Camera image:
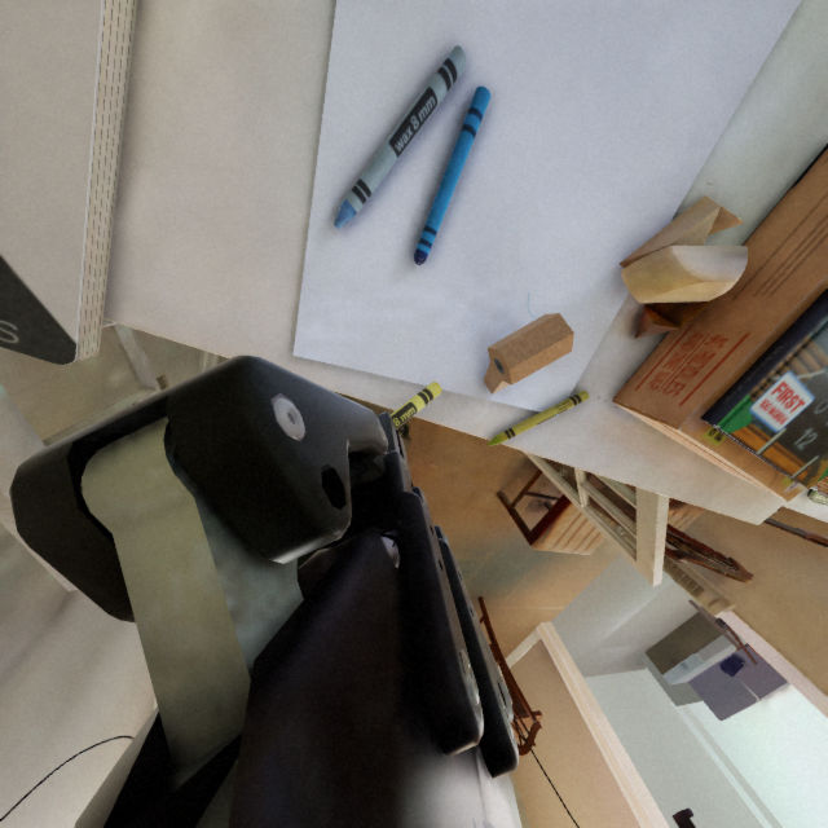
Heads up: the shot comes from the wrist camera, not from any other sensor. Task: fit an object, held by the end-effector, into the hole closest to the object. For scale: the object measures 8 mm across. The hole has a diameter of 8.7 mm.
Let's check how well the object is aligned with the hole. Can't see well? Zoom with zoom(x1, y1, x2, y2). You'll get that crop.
zoom(400, 310, 540, 450)
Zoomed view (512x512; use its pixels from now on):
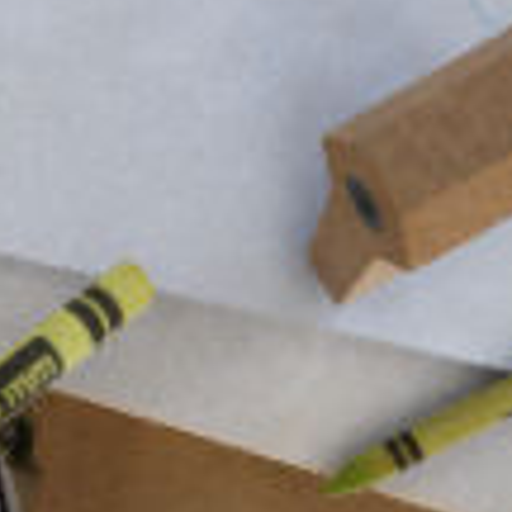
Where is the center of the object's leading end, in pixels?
x=136, y=281
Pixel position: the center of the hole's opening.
x=364, y=204
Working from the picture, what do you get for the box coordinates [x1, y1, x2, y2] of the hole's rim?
[348, 179, 380, 228]
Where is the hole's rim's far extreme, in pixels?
x=356, y=207
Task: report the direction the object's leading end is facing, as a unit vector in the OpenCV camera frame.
[0.71, -0.58, 0.39]
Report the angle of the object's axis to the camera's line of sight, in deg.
60 degrees
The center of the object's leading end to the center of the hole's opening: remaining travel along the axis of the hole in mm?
36.2 mm
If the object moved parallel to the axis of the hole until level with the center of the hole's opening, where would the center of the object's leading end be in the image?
x=341, y=164
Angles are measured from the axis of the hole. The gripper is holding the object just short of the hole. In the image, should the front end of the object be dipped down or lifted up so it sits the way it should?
down
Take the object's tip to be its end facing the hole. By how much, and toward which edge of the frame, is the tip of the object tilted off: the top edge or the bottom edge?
8° toward the top edge
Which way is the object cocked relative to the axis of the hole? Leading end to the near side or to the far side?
Far side
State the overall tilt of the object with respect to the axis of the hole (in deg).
28 degrees
